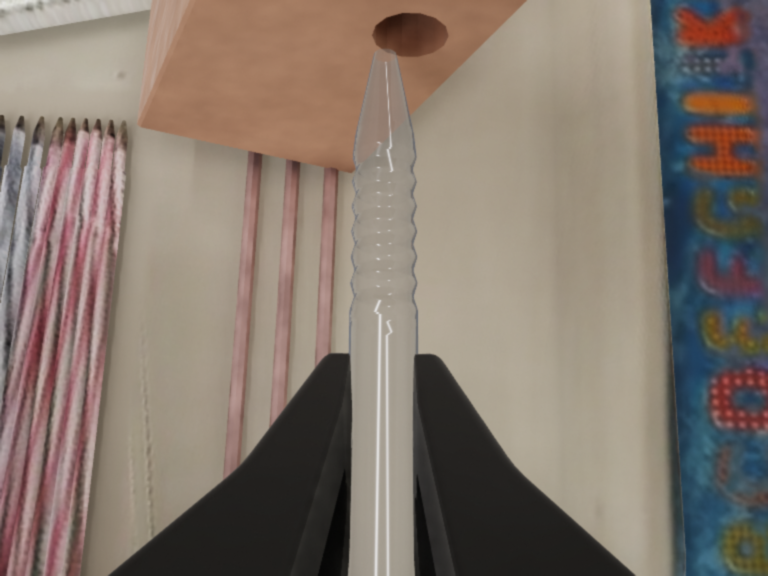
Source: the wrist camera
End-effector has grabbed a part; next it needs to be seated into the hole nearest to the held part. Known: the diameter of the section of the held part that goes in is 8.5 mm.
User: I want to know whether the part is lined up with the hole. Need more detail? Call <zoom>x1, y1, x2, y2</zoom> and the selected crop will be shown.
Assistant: <zoom>290, 0, 550, 260</zoom>
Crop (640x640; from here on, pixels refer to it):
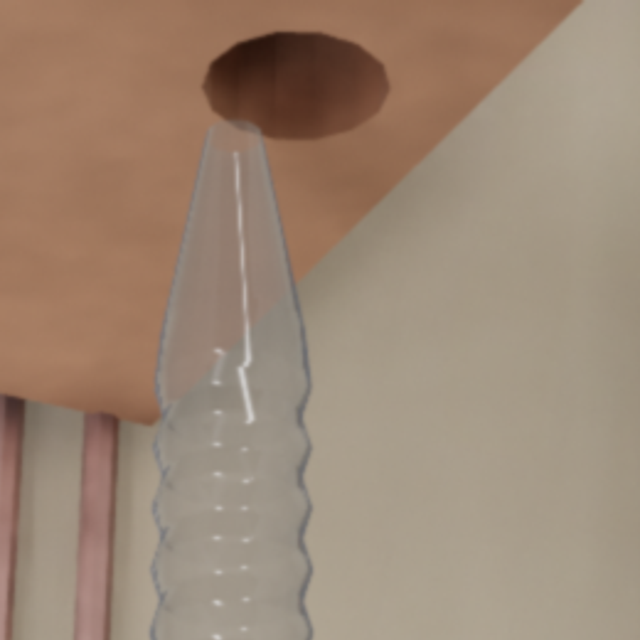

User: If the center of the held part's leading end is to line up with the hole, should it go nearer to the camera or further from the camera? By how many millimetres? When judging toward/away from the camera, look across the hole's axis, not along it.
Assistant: 1.6 mm nearer

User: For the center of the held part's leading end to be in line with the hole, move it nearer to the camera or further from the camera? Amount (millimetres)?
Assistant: 1.6 mm nearer

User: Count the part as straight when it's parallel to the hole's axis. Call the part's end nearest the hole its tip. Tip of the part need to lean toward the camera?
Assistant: Yes

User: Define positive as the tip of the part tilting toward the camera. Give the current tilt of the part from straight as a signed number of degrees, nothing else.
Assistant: -2

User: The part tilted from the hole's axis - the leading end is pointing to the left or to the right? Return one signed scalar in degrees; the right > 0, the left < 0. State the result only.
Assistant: -1
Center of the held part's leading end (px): [234, 136]
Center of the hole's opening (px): [296, 88]
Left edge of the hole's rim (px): [202, 86]
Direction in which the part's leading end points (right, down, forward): [0.00, -0.94, 0.34]
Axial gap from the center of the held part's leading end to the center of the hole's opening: 2.5 mm
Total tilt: 2°
